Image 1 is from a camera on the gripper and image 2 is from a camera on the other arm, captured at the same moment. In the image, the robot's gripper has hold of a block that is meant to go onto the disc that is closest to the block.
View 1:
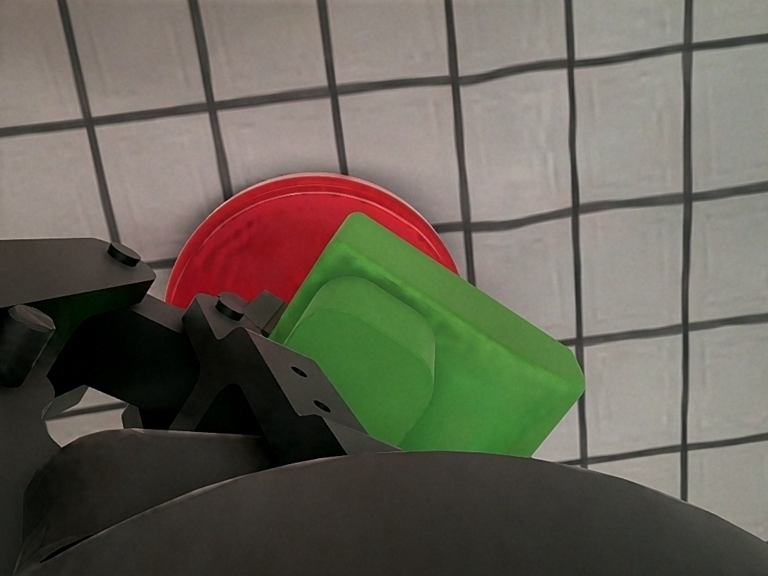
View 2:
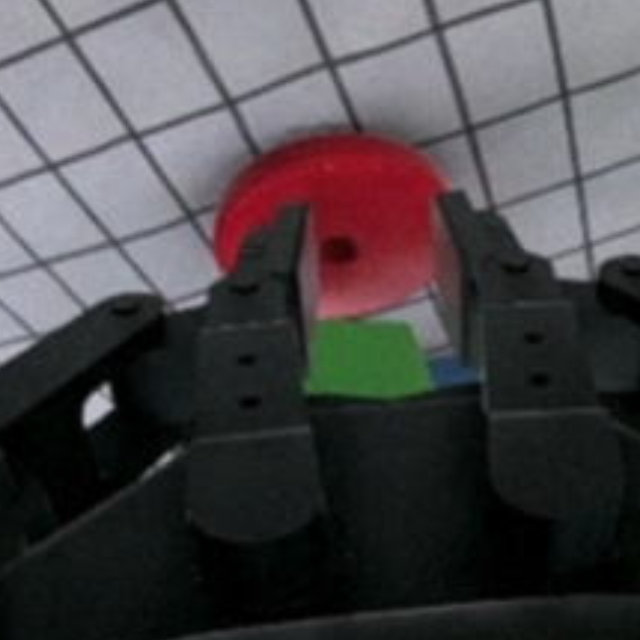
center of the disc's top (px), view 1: (317, 331)
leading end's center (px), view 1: (393, 383)
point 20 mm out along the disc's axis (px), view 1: (315, 355)
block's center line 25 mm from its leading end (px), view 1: (386, 430)
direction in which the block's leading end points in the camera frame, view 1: [0.08, -0.28, 0.96]
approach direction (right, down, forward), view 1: [-0.06, -0.28, 0.96]
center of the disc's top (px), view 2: (338, 251)
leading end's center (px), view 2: (296, 374)
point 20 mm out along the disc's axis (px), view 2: (343, 292)
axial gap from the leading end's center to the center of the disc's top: 49.9 mm
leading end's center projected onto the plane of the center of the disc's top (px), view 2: (289, 267)
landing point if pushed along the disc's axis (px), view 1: (381, 320)
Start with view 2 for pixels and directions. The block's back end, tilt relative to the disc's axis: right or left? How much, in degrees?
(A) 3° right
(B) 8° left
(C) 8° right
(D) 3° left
C
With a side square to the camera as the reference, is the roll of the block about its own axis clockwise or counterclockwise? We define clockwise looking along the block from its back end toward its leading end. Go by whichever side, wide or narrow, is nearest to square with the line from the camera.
clockwise
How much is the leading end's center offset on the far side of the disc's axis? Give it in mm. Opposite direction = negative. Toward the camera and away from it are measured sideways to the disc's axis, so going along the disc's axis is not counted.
7.3
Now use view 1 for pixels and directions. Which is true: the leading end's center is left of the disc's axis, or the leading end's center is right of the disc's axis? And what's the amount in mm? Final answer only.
right, 20.7 mm
